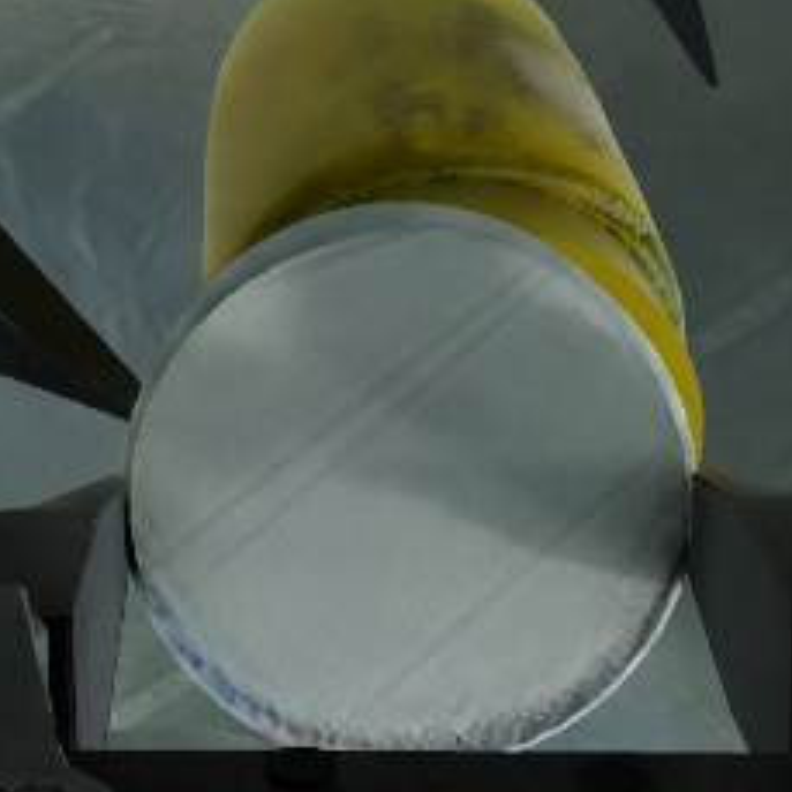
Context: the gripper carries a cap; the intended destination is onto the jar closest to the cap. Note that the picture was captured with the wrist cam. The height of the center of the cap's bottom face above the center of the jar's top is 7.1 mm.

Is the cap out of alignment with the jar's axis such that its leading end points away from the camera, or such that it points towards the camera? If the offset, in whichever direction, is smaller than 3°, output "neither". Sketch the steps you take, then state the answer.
Leading end at (400, 459)
10 mm back along its center line: (404, 488)
If it were straight, that would be at (407, 508)
The difference has a component of 18.8 px towards the camera
At about 8.23 px/mm, that's 18.8 / 8.23 = 2.3 mm
Its back end leans asin(2.3 / 10) = 13° that way, so its leading end points away from the camera
Answer: away
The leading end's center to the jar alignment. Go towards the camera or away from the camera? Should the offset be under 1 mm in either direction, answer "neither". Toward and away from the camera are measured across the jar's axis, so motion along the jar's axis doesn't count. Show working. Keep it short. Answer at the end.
Leading end at (400, 459), jar at (462, 443)
Gap along the axis ≈ 7.1 mm
Pushed straight on, it lands at (396, 426)
Its miss has a component of 27.3 px towards the camera
Scale that way ≈ 7.77 px/mm
Offset = 27.3 / 7.77 = 3.5 mm
Answer: away
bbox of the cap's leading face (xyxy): [138, 201, 666, 706]
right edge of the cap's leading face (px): (664, 418)
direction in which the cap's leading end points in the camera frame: [0.05, -0.18, 0.98]
